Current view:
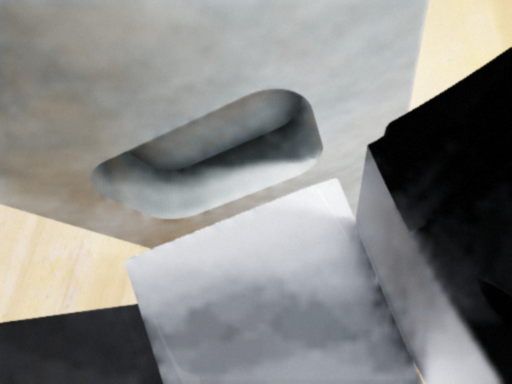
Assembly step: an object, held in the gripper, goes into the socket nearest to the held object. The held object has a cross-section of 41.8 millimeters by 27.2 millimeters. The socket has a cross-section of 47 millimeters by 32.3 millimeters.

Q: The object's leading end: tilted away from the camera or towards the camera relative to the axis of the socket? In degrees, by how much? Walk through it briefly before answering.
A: If it were straight, the object would be seen about 67° from end-on
It's seen about 87° from end-on
Its back end leans 87 - 67 = 20° away from the camera, so its leading end points towards the camera
Answer: towards, 20°
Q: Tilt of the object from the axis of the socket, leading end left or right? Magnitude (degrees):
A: left, 9°
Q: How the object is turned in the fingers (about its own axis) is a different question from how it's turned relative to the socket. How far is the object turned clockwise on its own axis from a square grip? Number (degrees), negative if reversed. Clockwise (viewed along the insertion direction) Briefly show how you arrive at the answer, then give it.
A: Across its leading end, its midline runs from (150, 253) to (336, 179)
Square in the fingers, that would run from (150, 253) to (336, 179)
So it's rolled about 0°
Answer: 0
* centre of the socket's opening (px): (215, 170)
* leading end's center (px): (236, 219)
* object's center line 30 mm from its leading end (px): (291, 368)
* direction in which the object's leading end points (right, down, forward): [-0.36, -0.93, 0.11]
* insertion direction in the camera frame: [-0.22, -0.86, 0.45]
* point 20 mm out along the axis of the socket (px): (232, 258)
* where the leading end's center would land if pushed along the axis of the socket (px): (225, 168)
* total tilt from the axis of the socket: 22°
